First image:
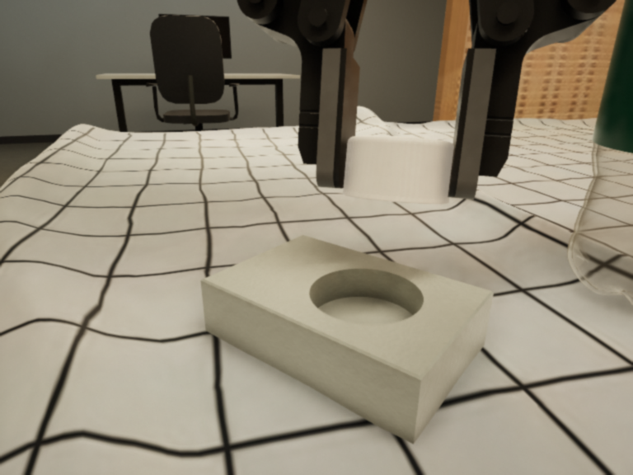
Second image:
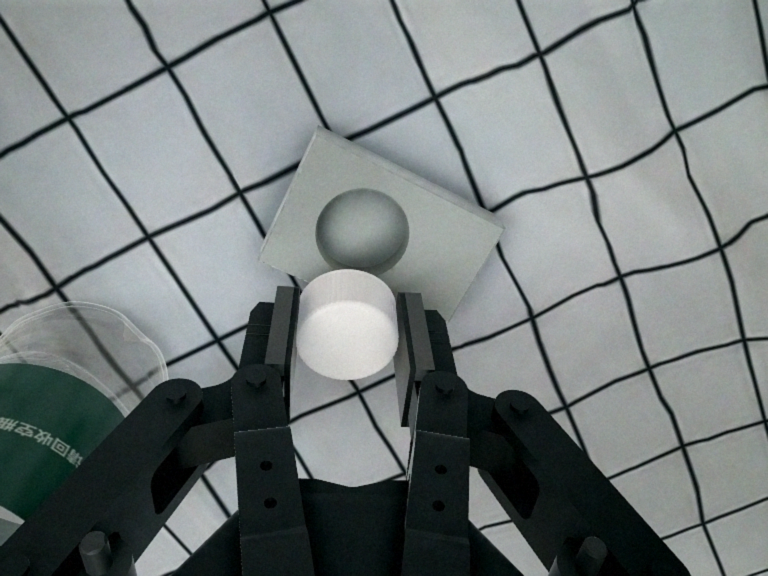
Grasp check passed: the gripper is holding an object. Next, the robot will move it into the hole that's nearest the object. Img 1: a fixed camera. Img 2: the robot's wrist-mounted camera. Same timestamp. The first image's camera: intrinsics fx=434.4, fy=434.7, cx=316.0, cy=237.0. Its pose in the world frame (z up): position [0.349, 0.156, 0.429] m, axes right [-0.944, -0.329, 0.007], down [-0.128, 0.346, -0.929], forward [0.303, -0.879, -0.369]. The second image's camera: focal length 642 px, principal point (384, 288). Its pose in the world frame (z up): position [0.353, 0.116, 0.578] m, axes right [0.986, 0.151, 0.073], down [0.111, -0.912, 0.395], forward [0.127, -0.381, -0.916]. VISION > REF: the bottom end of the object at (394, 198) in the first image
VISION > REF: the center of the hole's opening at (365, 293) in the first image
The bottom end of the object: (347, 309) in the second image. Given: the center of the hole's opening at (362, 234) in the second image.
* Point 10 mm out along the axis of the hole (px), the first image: (367, 261)
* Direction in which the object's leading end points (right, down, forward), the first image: [-0.07, 0.98, 0.17]
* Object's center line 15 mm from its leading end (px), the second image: (347, 340)
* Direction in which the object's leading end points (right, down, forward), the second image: [-0.05, -0.58, 0.81]
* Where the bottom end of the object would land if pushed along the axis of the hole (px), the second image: (345, 281)
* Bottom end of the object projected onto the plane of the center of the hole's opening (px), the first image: (389, 269)
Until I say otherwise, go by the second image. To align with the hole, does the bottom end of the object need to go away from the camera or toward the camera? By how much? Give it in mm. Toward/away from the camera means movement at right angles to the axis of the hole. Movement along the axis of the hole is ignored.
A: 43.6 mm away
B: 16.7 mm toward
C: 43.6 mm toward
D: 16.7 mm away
B
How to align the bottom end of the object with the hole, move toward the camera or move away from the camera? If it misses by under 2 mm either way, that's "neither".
Toward
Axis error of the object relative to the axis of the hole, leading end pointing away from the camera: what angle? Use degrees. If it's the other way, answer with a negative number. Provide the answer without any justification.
-12
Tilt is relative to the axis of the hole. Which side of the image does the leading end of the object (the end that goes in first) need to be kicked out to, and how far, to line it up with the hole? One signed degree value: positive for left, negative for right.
2°
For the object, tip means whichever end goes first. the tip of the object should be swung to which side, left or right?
left
